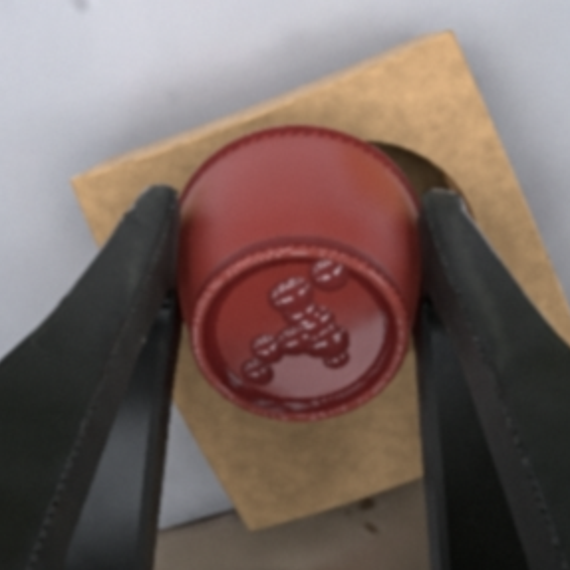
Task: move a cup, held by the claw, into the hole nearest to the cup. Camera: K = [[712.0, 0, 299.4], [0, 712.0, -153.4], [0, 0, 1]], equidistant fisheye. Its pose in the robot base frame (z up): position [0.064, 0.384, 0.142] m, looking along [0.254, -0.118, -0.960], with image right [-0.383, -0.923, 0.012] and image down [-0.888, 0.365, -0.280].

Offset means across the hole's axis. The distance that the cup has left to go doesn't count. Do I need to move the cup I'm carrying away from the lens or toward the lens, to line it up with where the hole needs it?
I need to move it away from the lens.
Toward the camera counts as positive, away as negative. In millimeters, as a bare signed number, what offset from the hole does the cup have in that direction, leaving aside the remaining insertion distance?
6.1
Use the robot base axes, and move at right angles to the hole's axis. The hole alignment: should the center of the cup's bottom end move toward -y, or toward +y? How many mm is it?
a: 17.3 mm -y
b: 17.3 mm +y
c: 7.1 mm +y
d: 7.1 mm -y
d
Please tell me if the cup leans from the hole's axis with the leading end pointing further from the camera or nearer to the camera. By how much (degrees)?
Nearer, 6 degrees
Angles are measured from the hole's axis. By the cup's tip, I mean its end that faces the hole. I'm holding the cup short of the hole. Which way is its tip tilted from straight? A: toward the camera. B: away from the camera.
A
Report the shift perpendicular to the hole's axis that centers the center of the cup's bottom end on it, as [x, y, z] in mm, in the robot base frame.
[-7.8, -7.1, 0.0]
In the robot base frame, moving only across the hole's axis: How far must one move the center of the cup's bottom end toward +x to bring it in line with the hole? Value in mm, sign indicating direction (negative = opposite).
-7.8
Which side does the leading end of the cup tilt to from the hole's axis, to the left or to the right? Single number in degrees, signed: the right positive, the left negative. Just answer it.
1
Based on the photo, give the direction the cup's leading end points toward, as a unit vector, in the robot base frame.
[0.10, -0.05, -0.99]
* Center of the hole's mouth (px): (357, 258)
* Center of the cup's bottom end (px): (298, 242)
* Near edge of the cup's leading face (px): (275, 125)
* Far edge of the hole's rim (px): (377, 362)
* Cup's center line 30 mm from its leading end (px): (299, 334)
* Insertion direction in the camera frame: [-0.01, 0.28, 0.96]
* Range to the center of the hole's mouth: 12.1 cm
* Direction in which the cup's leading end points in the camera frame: [-0.01, 0.17, 0.99]
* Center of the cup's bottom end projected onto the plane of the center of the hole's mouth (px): (297, 233)
